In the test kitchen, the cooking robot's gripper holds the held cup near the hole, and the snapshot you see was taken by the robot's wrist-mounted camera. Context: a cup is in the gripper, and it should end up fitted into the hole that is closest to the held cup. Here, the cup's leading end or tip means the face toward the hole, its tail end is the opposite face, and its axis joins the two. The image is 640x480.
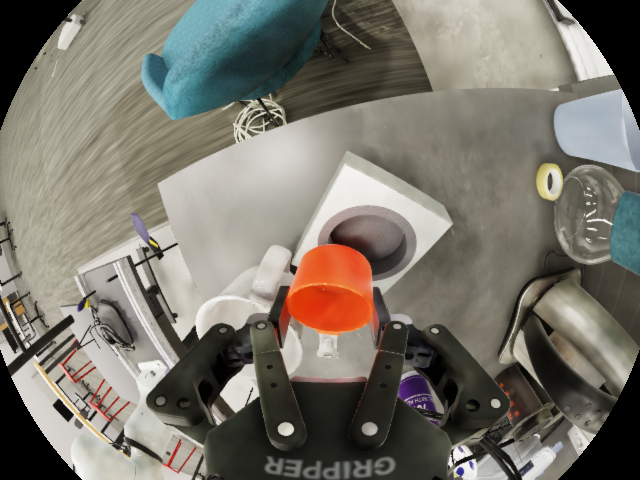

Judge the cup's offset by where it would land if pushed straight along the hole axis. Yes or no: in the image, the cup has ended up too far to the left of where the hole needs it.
Yes
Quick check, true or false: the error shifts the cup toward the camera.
False
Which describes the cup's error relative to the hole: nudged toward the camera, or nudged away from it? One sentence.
It's nudged away from the camera.
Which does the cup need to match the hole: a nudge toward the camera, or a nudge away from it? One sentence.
It needs a nudge toward the camera.
